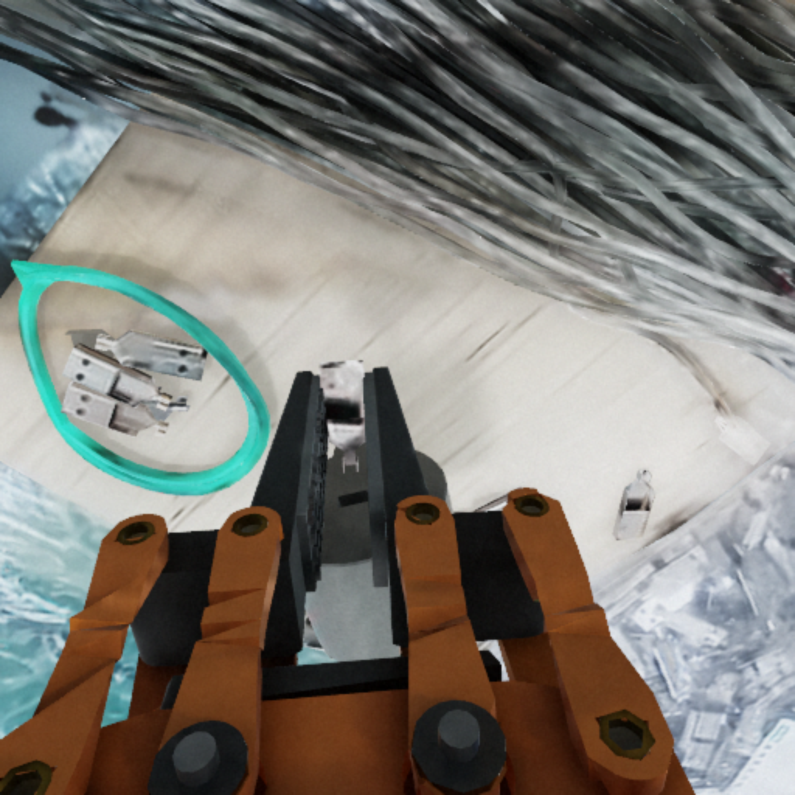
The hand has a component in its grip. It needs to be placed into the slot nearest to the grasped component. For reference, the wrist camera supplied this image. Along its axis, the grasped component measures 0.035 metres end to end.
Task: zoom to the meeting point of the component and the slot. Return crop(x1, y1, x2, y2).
crop(240, 330, 440, 530)
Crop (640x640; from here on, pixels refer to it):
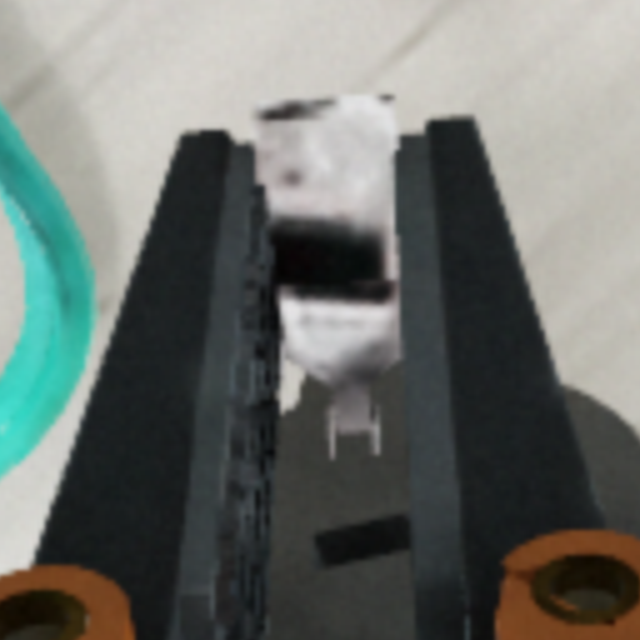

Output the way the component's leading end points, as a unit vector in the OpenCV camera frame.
[0.04, 0.87, 0.49]

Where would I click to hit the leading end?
x=354, y=443

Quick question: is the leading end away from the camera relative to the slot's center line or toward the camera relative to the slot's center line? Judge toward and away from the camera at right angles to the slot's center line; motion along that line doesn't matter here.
Away

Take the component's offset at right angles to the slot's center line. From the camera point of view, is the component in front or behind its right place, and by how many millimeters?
Behind, 2.0 mm

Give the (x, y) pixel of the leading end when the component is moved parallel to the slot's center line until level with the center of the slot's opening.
x=380, y=523

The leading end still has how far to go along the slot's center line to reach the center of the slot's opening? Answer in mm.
9.8 mm

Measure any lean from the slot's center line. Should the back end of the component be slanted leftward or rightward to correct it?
It should be slanted leftward.

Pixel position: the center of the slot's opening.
x=378, y=537

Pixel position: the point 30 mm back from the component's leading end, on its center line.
x=328, y=160
